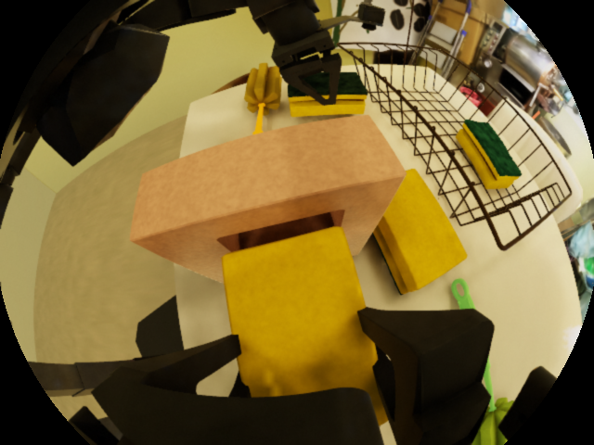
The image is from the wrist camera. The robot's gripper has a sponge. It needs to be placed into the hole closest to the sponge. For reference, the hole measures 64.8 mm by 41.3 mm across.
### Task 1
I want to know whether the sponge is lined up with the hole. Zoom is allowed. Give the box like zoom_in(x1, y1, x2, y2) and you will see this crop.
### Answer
zoom_in(140, 110, 410, 380)
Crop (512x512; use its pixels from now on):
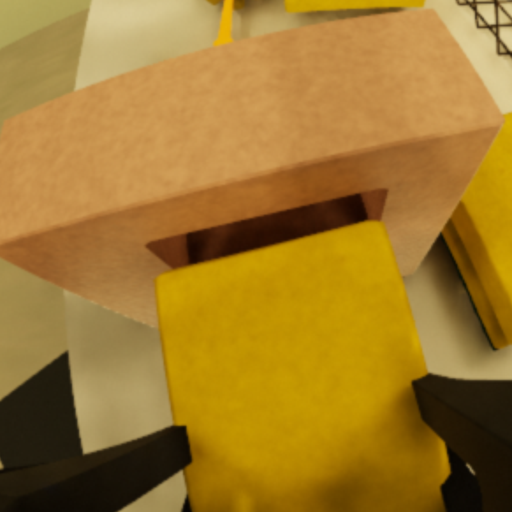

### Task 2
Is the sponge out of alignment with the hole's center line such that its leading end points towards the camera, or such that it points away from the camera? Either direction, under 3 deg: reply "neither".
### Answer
neither

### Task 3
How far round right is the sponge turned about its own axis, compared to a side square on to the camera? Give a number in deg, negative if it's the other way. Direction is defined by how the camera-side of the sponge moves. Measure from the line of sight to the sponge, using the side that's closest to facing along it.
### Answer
-9

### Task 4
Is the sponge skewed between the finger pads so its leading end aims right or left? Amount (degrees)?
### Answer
0 deg

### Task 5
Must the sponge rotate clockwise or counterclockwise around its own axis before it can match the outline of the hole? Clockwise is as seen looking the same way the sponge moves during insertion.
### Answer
Clockwise

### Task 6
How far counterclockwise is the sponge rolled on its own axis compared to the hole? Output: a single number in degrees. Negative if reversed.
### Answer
+5

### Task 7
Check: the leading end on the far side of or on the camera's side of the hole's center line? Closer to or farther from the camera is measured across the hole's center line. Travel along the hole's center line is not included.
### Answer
Far side
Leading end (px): [277, 264]
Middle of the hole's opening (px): [274, 244]
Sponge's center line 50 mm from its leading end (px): [312, 429]
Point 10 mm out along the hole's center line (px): [280, 276]
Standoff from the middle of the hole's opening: 4.2 mm
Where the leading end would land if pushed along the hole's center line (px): [274, 251]
